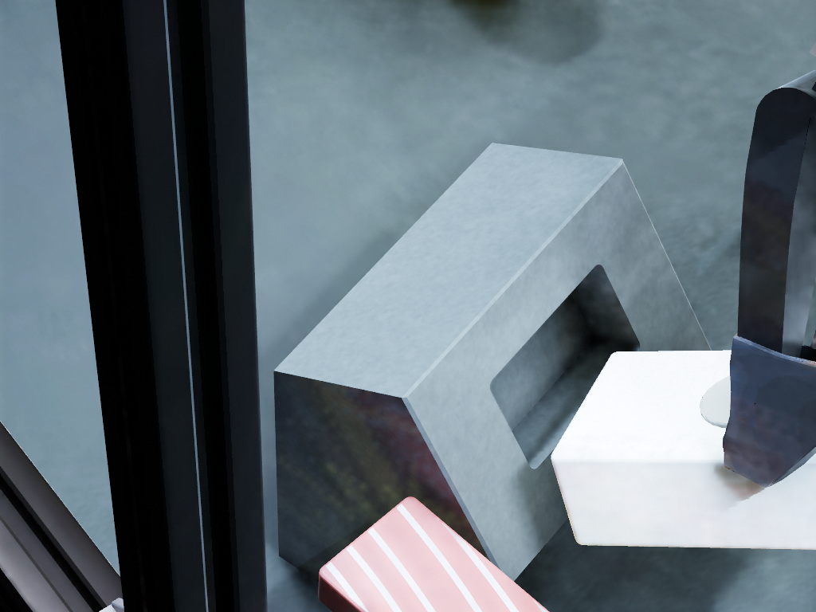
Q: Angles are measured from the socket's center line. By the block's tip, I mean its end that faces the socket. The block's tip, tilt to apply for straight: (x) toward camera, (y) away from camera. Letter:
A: y
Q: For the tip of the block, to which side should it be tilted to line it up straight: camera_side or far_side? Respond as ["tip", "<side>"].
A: ["tip", "far_side"]
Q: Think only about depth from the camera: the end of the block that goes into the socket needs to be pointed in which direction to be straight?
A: Away from the camera
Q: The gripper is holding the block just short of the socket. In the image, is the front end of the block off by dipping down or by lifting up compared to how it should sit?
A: down
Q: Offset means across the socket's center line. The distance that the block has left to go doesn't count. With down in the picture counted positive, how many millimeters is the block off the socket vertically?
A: 14.7 mm
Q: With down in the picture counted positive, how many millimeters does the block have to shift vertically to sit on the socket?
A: -14.7 mm
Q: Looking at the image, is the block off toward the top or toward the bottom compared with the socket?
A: It's off toward the bottom of the image.
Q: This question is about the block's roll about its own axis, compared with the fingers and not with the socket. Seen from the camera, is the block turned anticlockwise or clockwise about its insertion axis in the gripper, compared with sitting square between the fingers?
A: Anticlockwise
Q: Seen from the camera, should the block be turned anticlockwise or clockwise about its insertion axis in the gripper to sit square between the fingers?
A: Clockwise
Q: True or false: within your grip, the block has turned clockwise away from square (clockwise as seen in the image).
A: False
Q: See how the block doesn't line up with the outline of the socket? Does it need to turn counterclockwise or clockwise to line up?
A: counterclockwise
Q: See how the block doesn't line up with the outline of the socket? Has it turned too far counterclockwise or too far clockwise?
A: clockwise
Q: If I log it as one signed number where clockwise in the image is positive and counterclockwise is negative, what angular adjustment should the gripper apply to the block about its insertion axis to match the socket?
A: -8°
